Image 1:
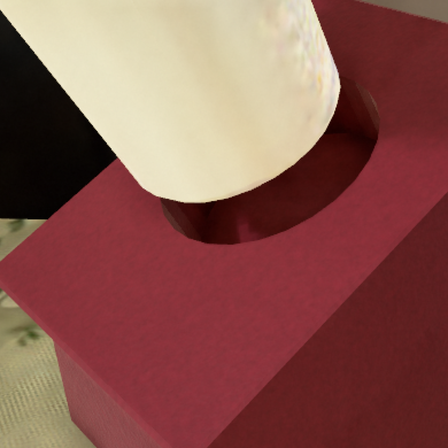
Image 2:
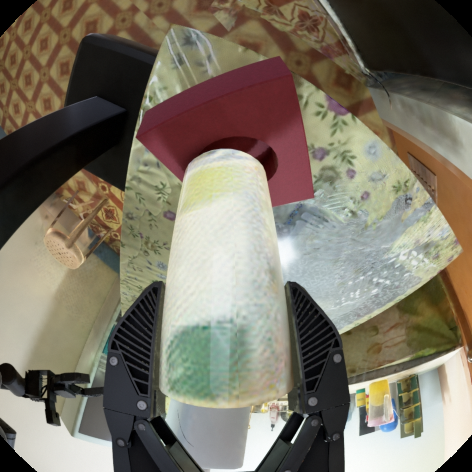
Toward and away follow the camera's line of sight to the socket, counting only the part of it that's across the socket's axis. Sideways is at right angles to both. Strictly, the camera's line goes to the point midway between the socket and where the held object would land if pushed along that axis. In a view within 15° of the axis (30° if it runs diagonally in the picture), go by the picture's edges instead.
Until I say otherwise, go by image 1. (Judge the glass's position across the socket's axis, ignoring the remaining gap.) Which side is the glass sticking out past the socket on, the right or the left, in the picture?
left

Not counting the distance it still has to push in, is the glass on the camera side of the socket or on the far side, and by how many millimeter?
On the far side, 8.4 mm.

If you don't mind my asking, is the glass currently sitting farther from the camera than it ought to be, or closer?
farther

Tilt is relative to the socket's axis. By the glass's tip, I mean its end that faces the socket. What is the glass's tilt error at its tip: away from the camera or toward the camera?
The tip is off by 2° toward the camera.

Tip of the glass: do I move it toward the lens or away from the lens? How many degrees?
Away from the lens, 2°

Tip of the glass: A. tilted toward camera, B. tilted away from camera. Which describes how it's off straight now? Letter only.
A
